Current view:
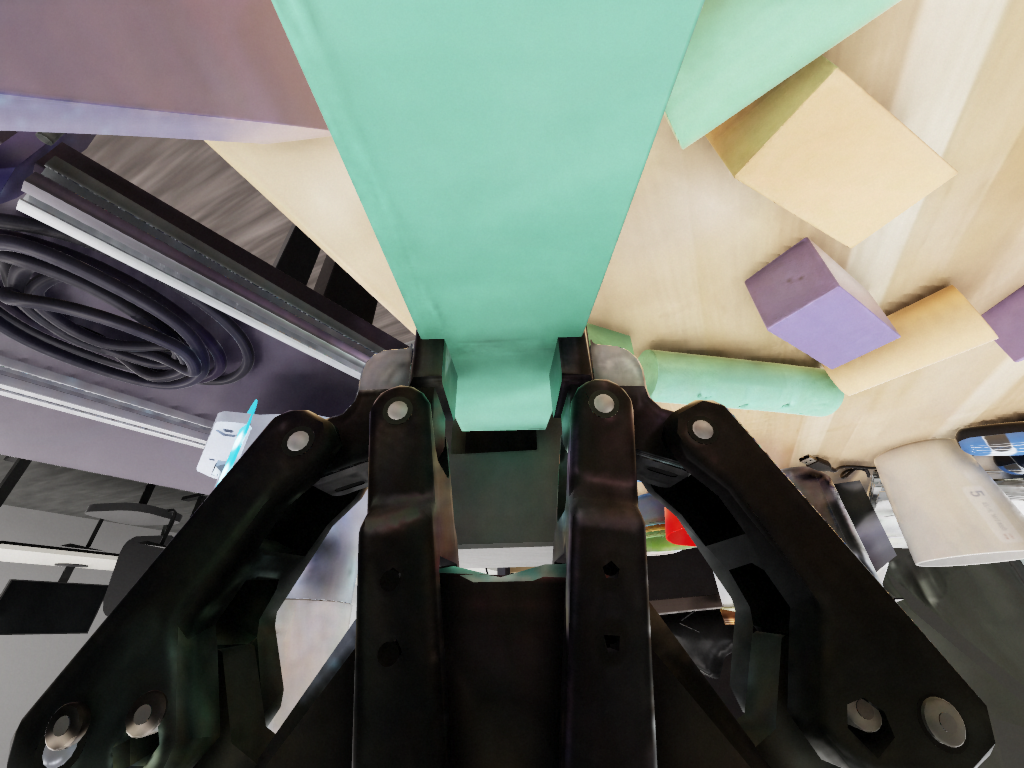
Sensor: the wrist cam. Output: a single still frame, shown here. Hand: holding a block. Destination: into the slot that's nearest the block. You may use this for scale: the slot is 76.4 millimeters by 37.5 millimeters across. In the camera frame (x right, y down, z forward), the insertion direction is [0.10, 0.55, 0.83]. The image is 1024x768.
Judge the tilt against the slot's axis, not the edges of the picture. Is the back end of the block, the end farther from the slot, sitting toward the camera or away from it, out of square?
Toward the camera
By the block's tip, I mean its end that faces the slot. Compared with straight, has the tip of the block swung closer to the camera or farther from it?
farther
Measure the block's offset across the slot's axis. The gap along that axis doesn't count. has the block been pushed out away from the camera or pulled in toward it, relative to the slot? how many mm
pushed out away from the camera, 6.1 mm
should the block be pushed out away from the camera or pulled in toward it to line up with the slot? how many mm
pulled in toward the camera, 6.1 mm
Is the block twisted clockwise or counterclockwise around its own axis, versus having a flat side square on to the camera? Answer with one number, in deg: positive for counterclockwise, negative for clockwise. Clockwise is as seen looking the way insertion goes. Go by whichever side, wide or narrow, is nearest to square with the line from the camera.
-1
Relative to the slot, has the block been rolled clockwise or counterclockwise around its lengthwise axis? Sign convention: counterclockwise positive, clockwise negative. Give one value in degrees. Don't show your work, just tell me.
0
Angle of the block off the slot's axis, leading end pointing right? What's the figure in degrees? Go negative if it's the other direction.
-4
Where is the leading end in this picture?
x=503, y=352
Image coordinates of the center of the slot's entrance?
x=494, y=378
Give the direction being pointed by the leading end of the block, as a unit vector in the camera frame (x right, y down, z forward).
[-0.01, 0.36, 0.93]
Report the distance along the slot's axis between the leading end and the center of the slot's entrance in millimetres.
10.3 mm
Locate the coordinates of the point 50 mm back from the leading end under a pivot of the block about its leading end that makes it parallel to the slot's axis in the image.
x=486, y=267
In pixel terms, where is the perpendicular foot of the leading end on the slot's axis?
x=491, y=365
